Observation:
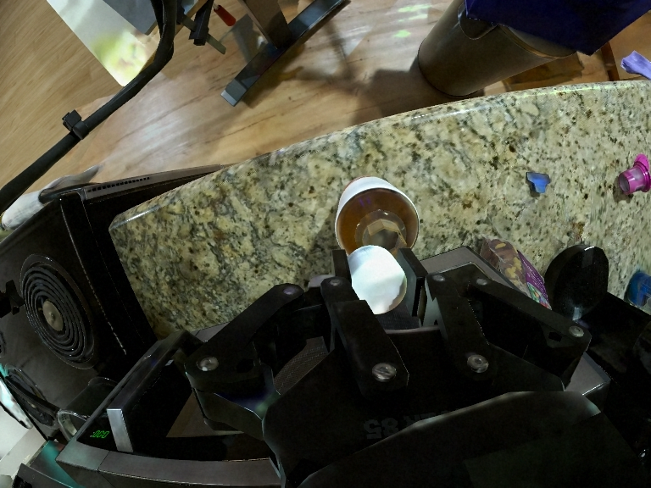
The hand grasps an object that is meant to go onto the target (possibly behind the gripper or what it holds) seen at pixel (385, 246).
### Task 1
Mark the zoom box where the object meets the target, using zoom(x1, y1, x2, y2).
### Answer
zoom(300, 180, 450, 330)
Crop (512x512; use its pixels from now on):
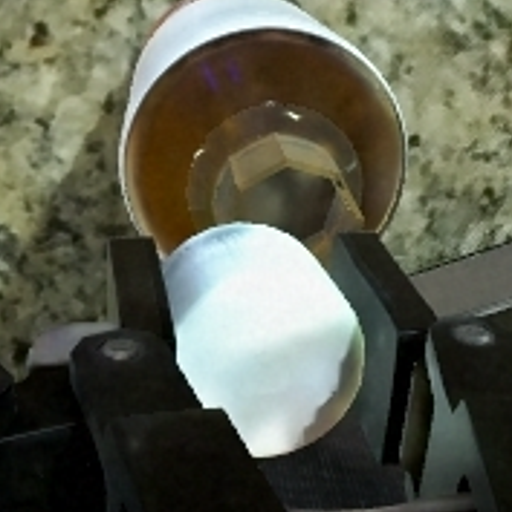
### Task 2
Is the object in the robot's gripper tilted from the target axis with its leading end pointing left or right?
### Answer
left
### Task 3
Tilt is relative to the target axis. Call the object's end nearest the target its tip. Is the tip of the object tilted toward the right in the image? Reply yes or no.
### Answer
no
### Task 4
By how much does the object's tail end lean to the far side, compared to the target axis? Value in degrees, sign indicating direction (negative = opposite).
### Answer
3.4
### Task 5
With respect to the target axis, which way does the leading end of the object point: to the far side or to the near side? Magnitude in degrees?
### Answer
3.4° to the near side
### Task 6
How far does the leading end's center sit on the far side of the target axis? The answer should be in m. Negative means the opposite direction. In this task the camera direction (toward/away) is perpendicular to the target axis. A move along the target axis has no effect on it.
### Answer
0.006
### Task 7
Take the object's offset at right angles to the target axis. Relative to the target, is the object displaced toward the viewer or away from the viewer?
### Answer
Away from the viewer
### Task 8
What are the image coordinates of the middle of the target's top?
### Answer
(293,228)
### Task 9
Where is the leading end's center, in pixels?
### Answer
(238,311)
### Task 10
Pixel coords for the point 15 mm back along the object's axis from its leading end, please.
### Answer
(253,350)
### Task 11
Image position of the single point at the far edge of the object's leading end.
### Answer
(261,389)
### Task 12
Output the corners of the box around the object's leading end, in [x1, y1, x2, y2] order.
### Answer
[146, 223, 327, 393]
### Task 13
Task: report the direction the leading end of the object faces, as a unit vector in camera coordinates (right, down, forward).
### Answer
[-0.02, -0.31, 0.95]
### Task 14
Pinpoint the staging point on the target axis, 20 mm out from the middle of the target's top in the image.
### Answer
(308,265)
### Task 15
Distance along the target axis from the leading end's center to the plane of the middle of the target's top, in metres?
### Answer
0.014 m
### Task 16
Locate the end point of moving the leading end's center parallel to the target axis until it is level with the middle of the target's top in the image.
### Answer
(232,281)
